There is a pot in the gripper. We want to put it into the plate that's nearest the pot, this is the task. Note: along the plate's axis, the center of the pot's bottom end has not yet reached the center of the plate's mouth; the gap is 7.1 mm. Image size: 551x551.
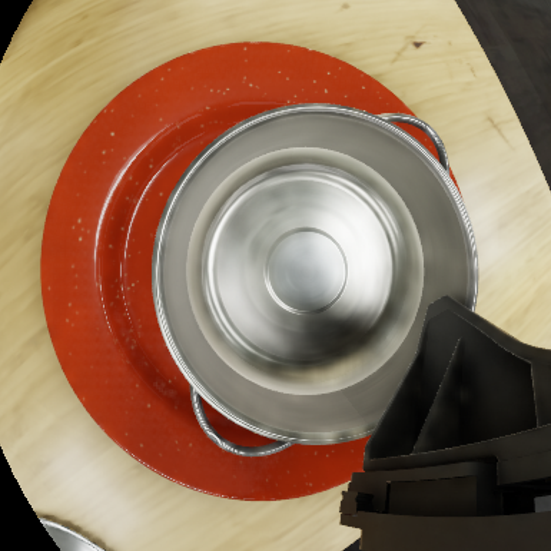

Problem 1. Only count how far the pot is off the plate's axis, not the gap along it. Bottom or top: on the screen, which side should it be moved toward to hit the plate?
top
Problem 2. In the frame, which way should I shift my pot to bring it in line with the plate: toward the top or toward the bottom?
top
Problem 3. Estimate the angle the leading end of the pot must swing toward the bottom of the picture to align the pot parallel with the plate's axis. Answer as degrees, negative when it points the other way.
5
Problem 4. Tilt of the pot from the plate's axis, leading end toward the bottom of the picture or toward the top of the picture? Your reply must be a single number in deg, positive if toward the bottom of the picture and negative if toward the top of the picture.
-5
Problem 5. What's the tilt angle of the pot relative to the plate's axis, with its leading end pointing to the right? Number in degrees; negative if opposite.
2
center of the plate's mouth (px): (266, 266)
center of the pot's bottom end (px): (306, 271)
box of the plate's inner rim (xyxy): [50, 50, 468, 495]
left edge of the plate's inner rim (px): (48, 251)
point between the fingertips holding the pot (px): (444, 304)
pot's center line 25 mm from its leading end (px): (315, 273)
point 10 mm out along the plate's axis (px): (268, 265)
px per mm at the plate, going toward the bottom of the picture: 2.1
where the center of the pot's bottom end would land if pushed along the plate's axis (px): (304, 271)
